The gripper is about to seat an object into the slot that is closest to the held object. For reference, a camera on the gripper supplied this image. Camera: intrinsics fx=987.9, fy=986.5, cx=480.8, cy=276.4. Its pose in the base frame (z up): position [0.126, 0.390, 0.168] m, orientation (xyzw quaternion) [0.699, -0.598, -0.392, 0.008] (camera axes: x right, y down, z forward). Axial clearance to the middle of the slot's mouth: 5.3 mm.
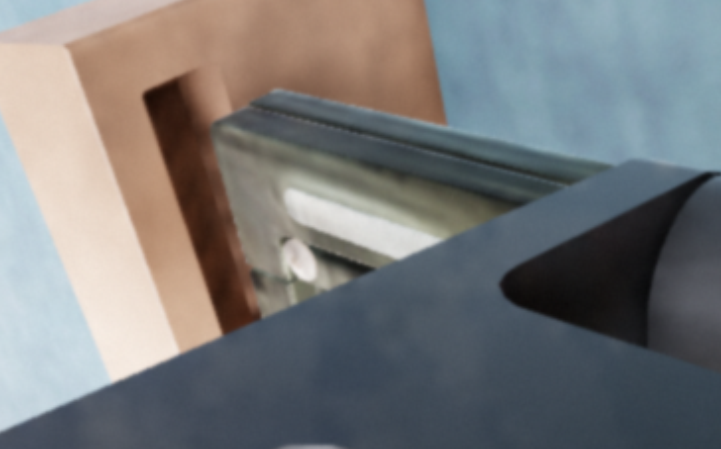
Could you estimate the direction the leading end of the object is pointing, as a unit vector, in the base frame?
[-0.10, 0.99, -0.13]

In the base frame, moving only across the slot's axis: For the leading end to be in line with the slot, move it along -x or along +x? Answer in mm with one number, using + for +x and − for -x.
+5.7

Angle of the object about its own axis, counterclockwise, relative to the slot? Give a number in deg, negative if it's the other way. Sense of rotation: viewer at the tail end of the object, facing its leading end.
+1

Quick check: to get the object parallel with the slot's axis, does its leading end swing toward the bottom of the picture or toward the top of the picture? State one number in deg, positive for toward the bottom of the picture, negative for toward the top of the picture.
+7

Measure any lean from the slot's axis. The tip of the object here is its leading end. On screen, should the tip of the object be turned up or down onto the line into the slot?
down

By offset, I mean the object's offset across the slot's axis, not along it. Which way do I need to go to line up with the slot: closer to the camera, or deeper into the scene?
Closer to the camera.

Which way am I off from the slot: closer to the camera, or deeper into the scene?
Deeper into the scene.

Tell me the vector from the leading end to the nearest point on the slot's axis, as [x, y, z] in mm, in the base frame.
[5.7, 0.9, 5.5]

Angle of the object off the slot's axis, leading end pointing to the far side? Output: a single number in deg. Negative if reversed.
+4

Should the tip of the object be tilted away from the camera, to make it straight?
No

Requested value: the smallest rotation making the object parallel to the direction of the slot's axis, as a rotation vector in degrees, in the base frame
[7, 1, 3]

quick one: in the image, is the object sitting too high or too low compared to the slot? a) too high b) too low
b

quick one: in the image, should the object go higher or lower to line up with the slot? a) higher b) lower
a
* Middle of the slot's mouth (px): (228, 228)
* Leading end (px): (279, 247)
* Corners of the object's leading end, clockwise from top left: (203, 120), (277, 86), (341, 349), (281, 391)
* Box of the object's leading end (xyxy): [203, 86, 341, 391]
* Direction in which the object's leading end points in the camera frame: [-0.76, -0.26, 0.60]
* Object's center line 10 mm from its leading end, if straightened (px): (320, 254)
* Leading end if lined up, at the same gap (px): (249, 232)
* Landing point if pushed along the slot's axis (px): (259, 243)
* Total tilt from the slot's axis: 8 deg
